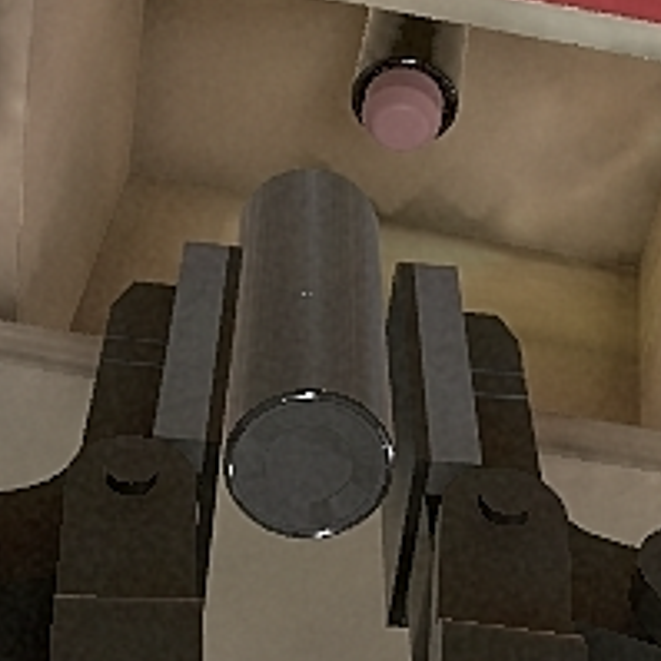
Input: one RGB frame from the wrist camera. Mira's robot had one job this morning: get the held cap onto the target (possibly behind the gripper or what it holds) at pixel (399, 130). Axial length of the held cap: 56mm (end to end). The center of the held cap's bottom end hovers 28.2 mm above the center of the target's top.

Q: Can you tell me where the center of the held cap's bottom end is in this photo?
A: (308, 232)
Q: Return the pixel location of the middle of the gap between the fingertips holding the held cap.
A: (311, 355)
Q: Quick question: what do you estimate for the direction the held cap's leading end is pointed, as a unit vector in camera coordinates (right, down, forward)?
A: [-0.05, -0.36, 0.93]
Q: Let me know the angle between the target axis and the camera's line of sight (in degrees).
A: 35.9°
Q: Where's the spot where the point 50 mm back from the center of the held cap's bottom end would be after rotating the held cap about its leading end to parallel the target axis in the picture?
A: (244, 515)
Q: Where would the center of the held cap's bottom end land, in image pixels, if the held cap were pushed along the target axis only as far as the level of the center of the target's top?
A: (335, 110)
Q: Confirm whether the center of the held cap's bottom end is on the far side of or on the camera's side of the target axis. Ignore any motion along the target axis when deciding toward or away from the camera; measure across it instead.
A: camera's side
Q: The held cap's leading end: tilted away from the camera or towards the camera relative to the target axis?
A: away
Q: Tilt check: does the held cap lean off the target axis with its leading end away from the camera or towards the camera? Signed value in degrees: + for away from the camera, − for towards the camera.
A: 14.2
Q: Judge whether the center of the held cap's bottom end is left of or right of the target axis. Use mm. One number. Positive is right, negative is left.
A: -10
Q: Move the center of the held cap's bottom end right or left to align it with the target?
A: right
